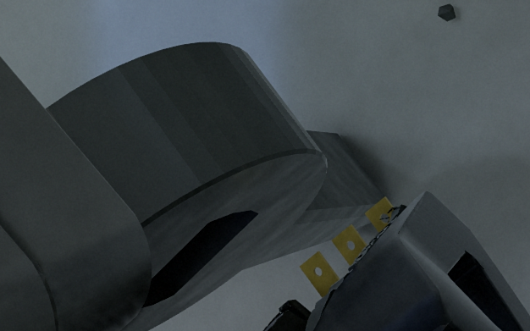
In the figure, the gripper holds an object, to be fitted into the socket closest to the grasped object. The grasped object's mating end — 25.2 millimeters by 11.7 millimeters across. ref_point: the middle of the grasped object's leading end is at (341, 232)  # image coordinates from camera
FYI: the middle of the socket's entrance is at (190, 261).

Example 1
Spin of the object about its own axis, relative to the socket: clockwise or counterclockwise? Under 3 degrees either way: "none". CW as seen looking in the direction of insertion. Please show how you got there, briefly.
Across its leading end, its midline runs from (300, 266) to (385, 196)
Matched to the socket, that would run from (301, 265) to (384, 197)
So it's rolled about 2° clockwise
Answer: none
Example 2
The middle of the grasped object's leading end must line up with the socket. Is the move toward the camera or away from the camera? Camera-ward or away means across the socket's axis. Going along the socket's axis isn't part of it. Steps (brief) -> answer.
Leading end at (341, 232), socket at (190, 261)
Gap along the axis ≈ 13.1 mm
Pushed straight in, it lands at (298, 174)
Its miss has a component of 8.3 px toward the camera
Scale that way ≈ 1.5 px/mm
Offset = 8.3 / 1.5 = 5.5 mm
Answer: away
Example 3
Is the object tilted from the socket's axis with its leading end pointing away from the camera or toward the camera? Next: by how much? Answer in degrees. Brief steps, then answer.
Leading end at (341, 232)
10 mm back along its center line: (375, 278)
If it were straight, that would be at (375, 277)
The difference has a component of 0.7 px away from the camera
At about 0.88 px/mm, that's 0.7 / 0.88 = 0.8 mm
Its back end leans asin(0.8 / 10) = 5° that way, so its leading end points toward the camera
Answer: toward, 5 degrees
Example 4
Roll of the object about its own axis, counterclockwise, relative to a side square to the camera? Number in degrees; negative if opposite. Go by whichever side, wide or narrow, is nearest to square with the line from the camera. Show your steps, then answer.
Across its leading end, its midline runs from (300, 266) to (385, 196)
Square to the camera, that would run from (293, 267) to (389, 197)
So it's rolled about 22° counterclockwise
Answer: 22
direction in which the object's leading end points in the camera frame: [-0.59, -0.80, 0.06]
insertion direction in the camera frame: [-0.59, -0.79, 0.14]
